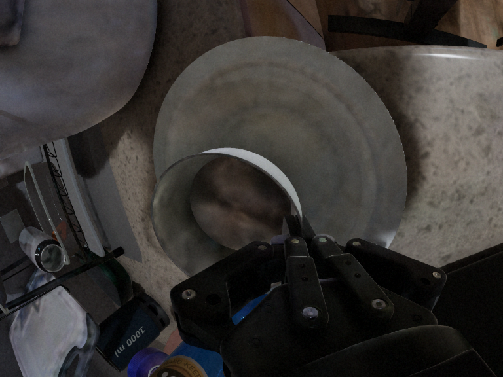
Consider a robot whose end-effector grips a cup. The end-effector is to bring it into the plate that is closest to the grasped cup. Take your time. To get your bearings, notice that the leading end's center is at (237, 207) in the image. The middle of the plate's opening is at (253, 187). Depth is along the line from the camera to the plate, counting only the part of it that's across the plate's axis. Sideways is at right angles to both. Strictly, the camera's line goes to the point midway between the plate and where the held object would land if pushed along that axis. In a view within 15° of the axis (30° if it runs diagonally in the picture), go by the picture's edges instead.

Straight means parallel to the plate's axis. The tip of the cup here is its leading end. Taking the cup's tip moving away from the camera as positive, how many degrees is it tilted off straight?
9.7°
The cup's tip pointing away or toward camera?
away
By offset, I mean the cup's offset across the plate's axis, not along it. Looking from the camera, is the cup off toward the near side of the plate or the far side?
Far side
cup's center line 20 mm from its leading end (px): (230, 218)
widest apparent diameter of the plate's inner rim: 244 px
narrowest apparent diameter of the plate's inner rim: 212 px
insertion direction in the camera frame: [0.45, -0.35, 0.82]
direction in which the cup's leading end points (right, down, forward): [0.24, -0.37, 0.90]
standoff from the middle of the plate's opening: 11.6 mm
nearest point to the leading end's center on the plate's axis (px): (246, 193)
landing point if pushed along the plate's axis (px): (244, 201)
